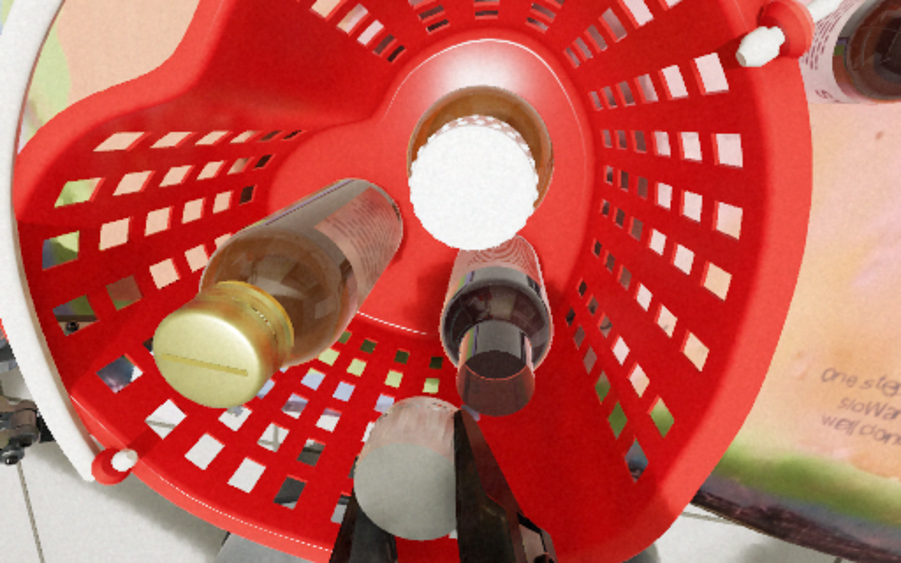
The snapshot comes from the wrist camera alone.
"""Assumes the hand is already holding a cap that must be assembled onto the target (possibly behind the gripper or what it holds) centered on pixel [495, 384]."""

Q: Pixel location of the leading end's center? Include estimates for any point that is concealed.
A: (427, 441)

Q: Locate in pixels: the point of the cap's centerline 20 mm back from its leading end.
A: (411, 491)

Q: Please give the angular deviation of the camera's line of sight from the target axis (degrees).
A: 35°

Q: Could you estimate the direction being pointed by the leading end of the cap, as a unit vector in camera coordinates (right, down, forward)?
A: [0.16, -0.30, 0.94]

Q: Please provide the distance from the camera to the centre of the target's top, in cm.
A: 14.6 cm

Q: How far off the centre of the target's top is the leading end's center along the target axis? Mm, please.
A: 14 mm

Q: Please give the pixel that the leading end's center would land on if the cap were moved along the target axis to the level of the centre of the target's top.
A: (433, 411)

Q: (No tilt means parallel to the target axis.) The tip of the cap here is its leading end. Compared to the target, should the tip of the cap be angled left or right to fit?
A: Left.

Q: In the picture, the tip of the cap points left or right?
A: right

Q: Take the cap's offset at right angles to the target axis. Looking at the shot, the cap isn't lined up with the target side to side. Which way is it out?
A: Left

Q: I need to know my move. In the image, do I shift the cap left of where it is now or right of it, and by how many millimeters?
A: Right of it, 19 mm

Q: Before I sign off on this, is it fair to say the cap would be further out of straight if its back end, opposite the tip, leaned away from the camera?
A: No

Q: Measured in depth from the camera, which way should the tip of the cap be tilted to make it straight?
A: Toward the camera

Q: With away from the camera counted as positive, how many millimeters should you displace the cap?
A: -13 mm
